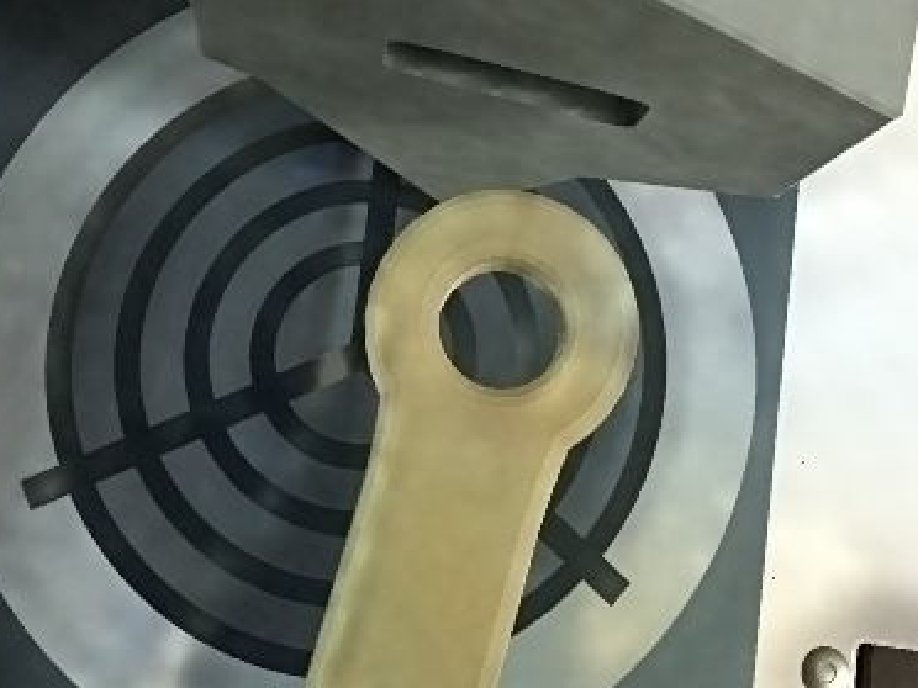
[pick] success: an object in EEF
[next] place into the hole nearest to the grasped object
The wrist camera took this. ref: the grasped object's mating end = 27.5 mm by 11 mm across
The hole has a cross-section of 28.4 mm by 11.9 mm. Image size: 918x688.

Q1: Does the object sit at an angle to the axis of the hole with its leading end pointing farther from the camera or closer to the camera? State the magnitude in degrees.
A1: 1° closer
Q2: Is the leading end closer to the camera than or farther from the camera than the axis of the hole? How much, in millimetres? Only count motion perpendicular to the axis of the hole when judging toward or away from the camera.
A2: 0.1 mm farther
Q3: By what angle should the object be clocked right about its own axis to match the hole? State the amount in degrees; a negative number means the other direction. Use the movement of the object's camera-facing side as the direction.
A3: 4
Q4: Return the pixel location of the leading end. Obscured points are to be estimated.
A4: (538, 200)
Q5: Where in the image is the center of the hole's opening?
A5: (514, 85)
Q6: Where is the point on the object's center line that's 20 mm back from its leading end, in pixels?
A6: (483, 386)
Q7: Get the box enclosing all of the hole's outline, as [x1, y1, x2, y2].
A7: [382, 36, 655, 130]
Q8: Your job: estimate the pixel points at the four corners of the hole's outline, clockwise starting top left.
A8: (388, 36), (655, 103), (631, 130), (382, 67)
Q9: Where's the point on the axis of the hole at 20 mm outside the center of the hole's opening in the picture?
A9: (472, 266)
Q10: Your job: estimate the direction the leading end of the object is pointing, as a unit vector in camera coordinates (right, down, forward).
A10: [0.28, -0.93, 0.26]
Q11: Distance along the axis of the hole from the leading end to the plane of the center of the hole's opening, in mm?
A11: 11.7 mm
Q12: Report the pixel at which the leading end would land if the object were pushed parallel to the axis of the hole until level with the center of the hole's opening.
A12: (561, 96)
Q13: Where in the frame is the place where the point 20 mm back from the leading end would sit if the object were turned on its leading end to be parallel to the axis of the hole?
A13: (496, 389)
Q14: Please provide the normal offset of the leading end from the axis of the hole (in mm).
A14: 5.1
